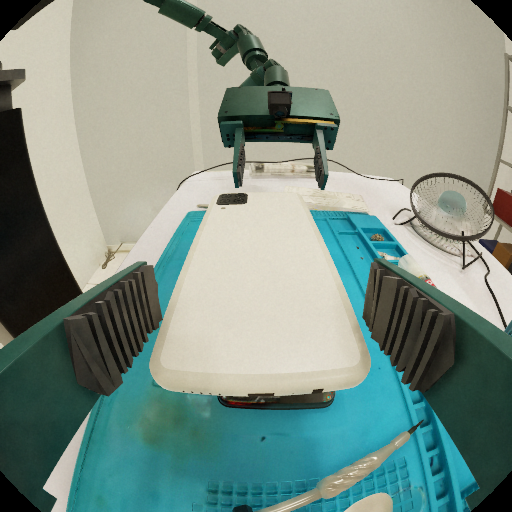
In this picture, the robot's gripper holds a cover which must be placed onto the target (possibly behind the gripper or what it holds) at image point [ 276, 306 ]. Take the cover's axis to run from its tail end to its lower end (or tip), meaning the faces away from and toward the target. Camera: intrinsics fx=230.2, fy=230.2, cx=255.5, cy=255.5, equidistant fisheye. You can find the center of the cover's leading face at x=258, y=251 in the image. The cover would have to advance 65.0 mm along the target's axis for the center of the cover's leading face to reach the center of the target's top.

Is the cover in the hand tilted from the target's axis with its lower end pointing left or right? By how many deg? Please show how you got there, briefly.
Lower end at x=258, y=251
10 mm back along its center line: x=258, y=236
If it were straight, that would be at x=258, y=236
The difference has a component of 0.0 px left
At about 1.8 px/mm, that's 0.0 / 1.8 = 0.0 mm
Its tail end leans asin(0.0 / 10) = 0° that way
=> 0°

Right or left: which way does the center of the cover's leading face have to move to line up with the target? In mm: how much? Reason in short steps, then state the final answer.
Lower end at x=258, y=251, target at x=276, y=306
Gap along the axis ≈ 65.0 mm
Pushed straight on, it lands at x=259, y=322
Its miss has a component of 17.1 px left
Scale that way ≈ 1.27 px/mm
Offset = 17.1 / 1.27 = 13.5 mm
=> Right, 13.5 mm

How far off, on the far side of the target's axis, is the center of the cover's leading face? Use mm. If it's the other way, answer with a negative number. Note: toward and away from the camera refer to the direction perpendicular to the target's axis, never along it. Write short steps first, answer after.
Lower end at x=258, y=251, target at x=276, y=306
Gap along the axis ≈ 65.0 mm
Pushed straight on, it lands at x=259, y=322
Its miss has a component of 16.3 px toward the camera
Scale that way ≈ 0.96 px/mm
Offset = 16.3 / 0.96 = 17.0 mm
=> -17.0

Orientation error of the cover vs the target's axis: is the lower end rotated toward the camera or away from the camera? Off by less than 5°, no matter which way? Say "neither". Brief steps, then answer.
If it were straight, the cover would be seen about 56° from end-on
It's seen about 56° from end-on
Its tail end leans 56 - 56 = 0°
=> neither

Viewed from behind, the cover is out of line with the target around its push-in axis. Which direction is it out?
Counterclockwise

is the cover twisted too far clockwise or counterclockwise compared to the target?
counterclockwise

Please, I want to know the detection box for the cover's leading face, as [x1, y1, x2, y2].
[148, 199, 372, 389]

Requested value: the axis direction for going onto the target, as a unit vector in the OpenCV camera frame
[0.01, 0.82, 0.57]

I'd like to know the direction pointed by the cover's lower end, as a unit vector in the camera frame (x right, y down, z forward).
[0.01, 0.82, 0.58]

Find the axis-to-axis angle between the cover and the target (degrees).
0°
